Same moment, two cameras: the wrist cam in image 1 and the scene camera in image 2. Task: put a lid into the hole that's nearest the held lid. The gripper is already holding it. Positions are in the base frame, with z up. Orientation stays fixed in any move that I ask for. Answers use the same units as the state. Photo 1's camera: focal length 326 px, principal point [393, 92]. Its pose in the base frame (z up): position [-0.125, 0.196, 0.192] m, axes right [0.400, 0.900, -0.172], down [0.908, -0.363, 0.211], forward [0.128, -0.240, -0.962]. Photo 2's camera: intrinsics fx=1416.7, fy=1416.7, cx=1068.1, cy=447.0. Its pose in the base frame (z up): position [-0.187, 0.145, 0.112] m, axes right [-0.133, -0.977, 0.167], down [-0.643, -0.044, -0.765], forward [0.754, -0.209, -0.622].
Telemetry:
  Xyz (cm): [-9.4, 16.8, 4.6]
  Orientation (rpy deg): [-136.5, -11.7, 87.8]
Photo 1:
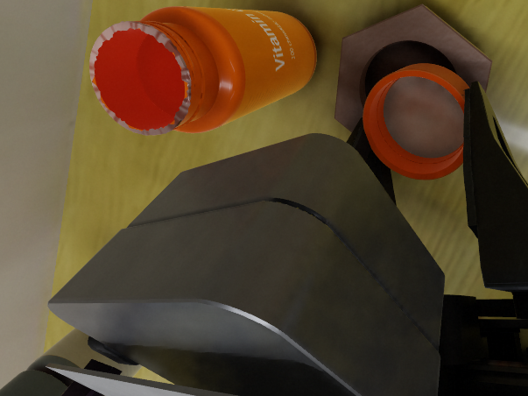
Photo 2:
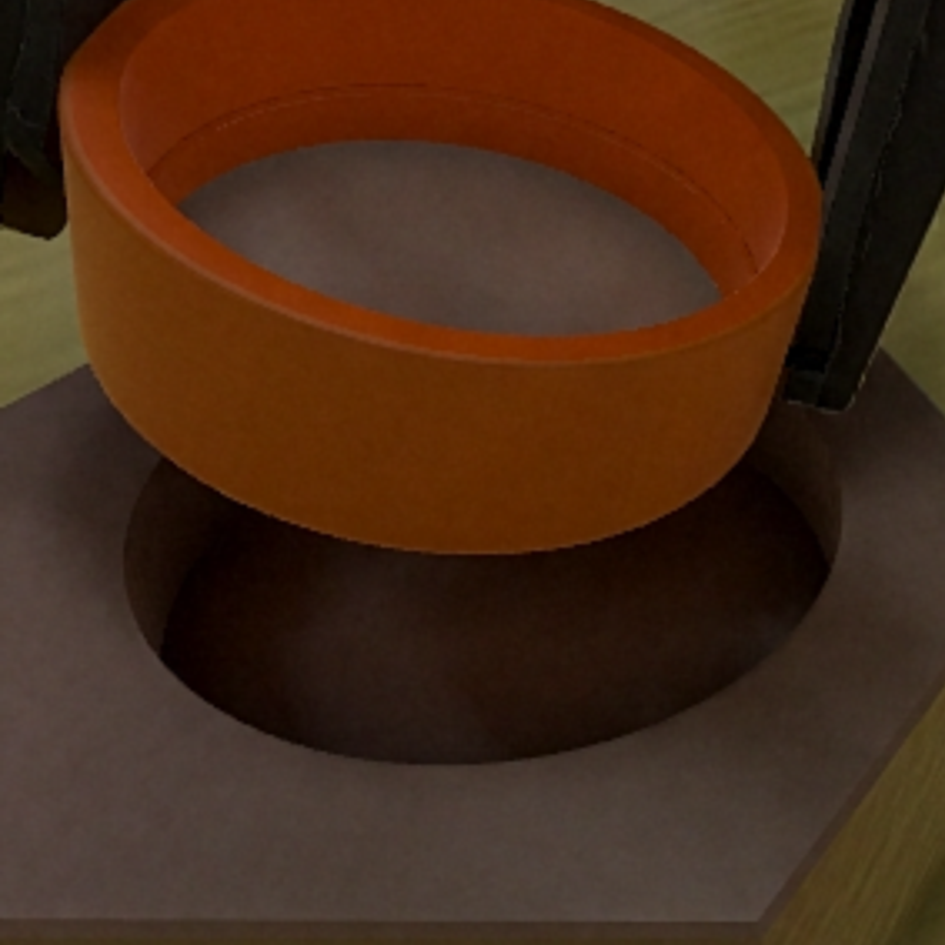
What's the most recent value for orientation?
[-136.5, -11.7, 87.8]

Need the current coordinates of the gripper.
[-9.4, 16.8, 4.6]
